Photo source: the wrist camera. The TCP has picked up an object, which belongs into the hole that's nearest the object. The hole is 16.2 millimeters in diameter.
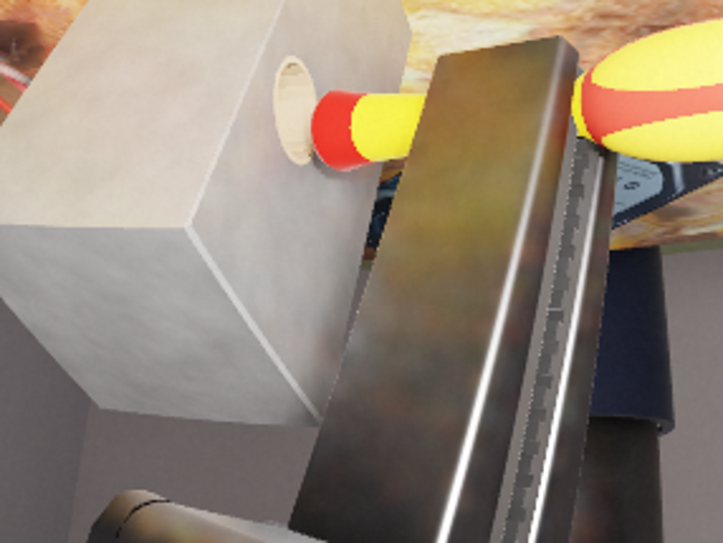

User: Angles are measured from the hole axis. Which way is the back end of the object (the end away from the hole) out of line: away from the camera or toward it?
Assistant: Toward it
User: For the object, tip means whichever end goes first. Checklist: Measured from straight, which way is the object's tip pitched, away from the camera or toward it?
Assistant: The tip is pitched 24° away from the camera.
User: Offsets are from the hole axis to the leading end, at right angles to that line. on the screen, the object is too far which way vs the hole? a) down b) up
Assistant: a
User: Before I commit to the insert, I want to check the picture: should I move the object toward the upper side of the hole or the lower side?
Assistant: Move it toward the upper side in the picture.
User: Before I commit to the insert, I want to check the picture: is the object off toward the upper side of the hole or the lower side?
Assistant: It's off toward the lower side in the picture.
